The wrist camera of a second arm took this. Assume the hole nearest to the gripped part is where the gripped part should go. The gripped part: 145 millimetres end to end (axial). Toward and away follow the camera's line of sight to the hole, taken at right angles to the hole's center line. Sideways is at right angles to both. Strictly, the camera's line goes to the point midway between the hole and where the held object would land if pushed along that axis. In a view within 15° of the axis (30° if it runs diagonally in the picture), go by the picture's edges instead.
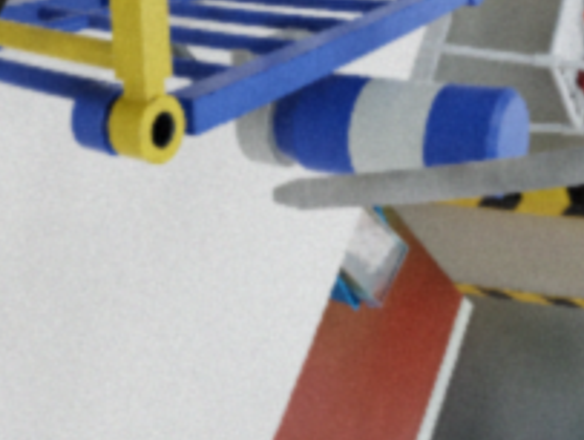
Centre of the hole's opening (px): (163, 129)
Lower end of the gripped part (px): (278, 194)
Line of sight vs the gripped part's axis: 54°
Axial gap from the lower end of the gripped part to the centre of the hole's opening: 24.7 mm
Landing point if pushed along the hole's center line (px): (168, 171)
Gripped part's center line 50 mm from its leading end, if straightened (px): (548, 234)
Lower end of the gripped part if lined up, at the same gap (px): (273, 151)
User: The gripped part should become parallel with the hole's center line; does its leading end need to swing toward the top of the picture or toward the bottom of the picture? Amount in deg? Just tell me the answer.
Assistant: Up, 12°
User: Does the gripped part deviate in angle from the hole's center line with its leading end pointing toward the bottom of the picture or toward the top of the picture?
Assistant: Down
